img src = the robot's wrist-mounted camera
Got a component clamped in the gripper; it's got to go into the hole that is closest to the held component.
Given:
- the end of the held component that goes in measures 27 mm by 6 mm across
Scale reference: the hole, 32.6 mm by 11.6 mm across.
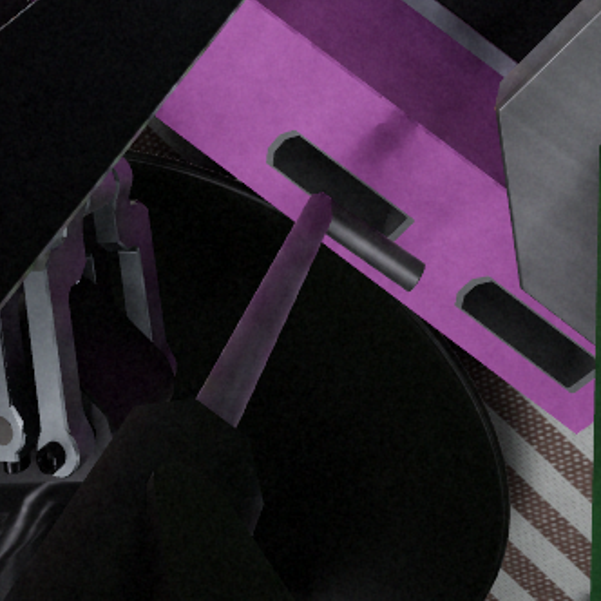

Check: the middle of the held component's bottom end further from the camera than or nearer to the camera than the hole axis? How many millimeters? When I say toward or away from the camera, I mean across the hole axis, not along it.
6.5 mm nearer

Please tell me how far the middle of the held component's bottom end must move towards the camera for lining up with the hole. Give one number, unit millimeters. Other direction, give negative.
-6.5
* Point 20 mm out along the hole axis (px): [311, 248]
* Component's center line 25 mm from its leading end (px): [346, 285]
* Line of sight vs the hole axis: 41°
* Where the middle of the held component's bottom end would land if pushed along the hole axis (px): [381, 184]

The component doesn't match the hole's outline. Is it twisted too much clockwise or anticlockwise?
anticlockwise
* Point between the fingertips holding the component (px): [129, 529]
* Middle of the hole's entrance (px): [336, 188]

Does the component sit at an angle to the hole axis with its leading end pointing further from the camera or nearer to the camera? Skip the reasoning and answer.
Further

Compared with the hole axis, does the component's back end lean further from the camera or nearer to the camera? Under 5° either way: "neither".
Nearer
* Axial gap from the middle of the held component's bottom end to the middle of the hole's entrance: 16.9 mm
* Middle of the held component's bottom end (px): [364, 234]
